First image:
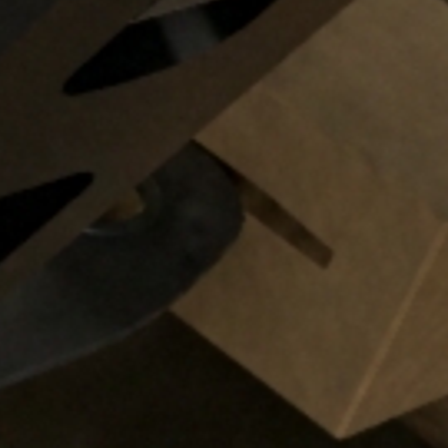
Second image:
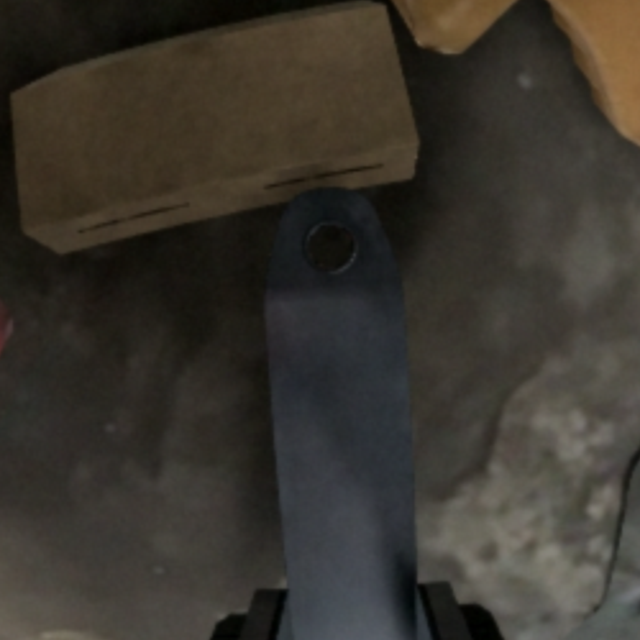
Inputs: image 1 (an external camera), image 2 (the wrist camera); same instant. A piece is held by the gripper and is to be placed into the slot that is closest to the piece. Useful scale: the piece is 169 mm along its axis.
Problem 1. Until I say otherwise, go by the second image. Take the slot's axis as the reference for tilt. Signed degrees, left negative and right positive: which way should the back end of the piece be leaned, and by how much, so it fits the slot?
+7.2°
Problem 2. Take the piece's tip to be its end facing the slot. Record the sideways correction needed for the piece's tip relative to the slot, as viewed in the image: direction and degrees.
Left, 7.2°
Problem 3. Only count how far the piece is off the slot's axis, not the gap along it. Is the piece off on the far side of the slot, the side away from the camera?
No
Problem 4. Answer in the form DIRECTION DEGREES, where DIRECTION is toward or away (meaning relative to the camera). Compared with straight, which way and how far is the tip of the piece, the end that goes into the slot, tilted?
toward 10.0
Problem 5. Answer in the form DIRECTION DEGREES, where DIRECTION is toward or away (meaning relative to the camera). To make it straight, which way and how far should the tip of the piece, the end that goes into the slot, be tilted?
away 10.0
